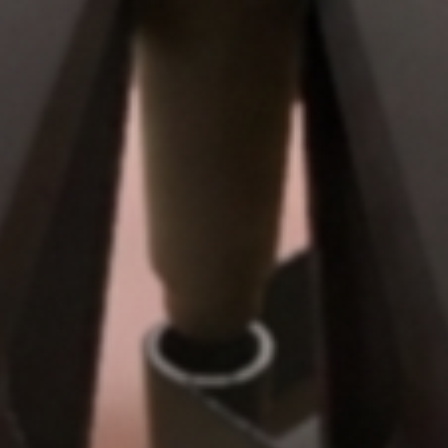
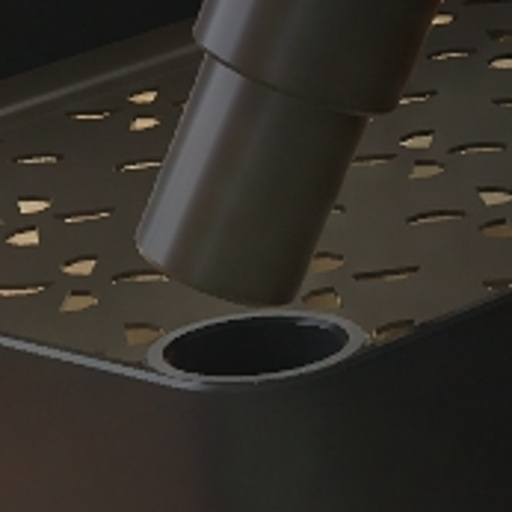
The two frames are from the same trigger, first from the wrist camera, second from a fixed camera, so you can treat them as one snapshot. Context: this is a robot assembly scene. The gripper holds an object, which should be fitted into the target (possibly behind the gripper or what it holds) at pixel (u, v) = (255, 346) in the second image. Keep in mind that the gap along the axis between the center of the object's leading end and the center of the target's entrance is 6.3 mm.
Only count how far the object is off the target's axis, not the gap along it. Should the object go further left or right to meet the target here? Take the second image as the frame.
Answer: right
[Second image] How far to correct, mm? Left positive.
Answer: -2.7 mm
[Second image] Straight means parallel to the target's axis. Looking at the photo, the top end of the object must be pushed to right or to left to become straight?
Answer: left
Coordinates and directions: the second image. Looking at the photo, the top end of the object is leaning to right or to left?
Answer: right
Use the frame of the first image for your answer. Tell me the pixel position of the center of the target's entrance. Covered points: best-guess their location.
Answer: (209, 345)
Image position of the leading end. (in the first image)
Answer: (211, 302)
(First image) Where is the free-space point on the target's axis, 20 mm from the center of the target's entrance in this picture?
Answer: (212, 239)
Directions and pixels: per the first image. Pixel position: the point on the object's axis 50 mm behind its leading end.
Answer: (216, 118)
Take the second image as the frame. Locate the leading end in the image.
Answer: (213, 272)
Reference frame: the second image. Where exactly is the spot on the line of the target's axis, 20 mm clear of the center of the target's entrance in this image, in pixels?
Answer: (233, 99)
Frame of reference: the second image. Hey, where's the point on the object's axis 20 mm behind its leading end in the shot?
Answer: (307, 36)
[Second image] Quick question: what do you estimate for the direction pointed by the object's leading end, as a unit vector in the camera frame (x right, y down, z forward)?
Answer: [-0.32, 0.86, 0.39]
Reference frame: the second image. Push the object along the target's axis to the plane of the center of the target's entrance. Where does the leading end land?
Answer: (220, 348)
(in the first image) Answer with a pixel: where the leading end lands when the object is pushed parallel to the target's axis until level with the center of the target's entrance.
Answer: (211, 333)
